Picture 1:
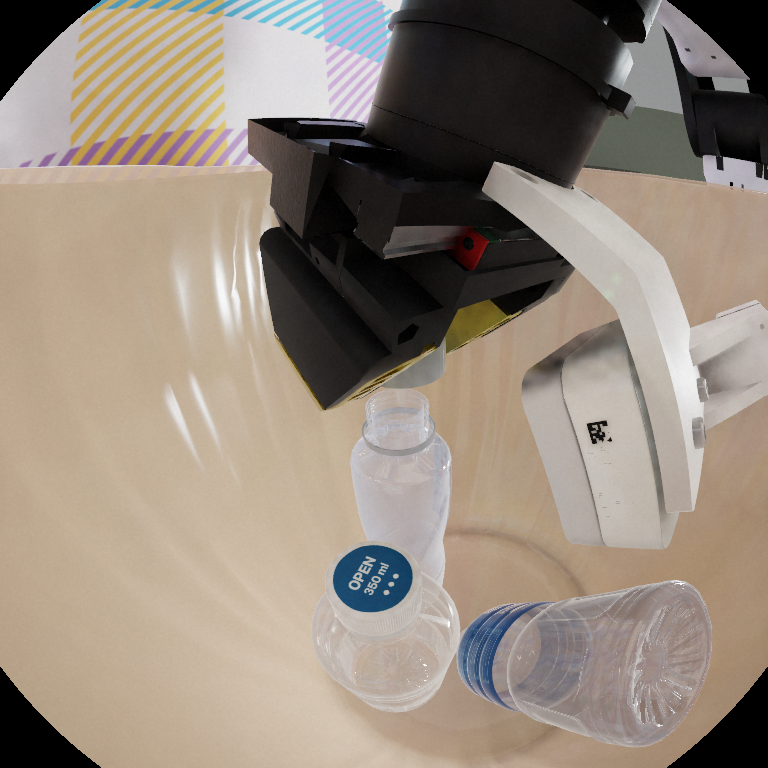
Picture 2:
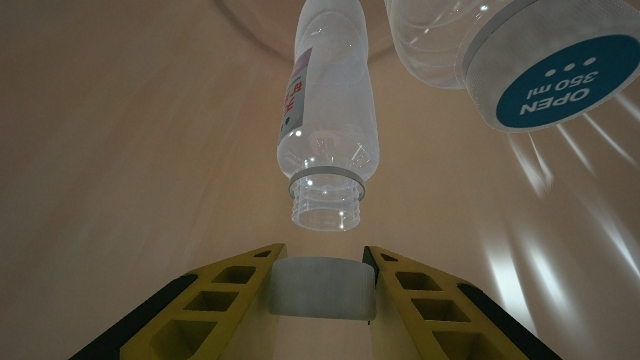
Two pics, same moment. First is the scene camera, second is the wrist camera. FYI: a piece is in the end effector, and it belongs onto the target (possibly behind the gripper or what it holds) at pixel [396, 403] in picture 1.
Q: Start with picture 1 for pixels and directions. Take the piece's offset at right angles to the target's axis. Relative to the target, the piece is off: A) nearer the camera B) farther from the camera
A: A
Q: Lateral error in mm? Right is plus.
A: 3.6 mm
